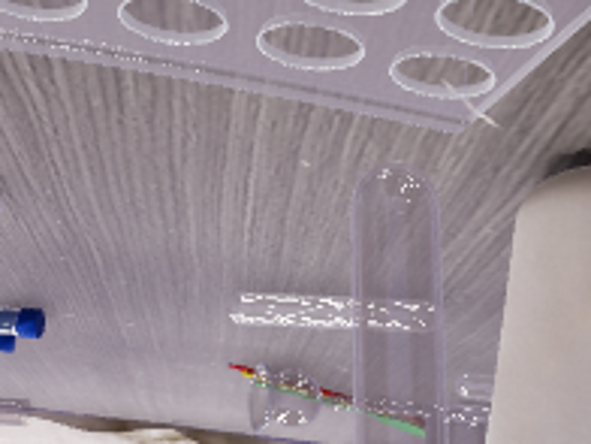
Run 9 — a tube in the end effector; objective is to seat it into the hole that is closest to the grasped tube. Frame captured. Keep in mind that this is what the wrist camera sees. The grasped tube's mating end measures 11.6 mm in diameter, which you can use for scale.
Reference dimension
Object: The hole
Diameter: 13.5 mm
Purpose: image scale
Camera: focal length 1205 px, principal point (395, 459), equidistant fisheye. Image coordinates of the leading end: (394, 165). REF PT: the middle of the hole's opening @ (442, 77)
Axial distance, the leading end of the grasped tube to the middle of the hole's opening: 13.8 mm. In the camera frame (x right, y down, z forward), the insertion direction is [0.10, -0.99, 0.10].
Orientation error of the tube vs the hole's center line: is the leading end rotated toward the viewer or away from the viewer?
away

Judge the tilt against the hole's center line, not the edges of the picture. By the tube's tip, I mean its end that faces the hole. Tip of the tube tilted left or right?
Left

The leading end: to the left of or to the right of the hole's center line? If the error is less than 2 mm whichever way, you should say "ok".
left

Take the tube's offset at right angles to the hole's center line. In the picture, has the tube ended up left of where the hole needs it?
Yes

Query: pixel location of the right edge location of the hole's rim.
(492, 83)

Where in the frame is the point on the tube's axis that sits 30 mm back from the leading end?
(399, 386)

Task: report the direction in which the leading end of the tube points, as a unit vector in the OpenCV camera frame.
[-0.02, -0.99, 0.15]

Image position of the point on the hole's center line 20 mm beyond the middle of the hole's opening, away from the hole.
(428, 215)

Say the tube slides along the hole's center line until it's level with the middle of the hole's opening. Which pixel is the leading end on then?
(404, 72)

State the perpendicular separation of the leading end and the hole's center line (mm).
5 mm
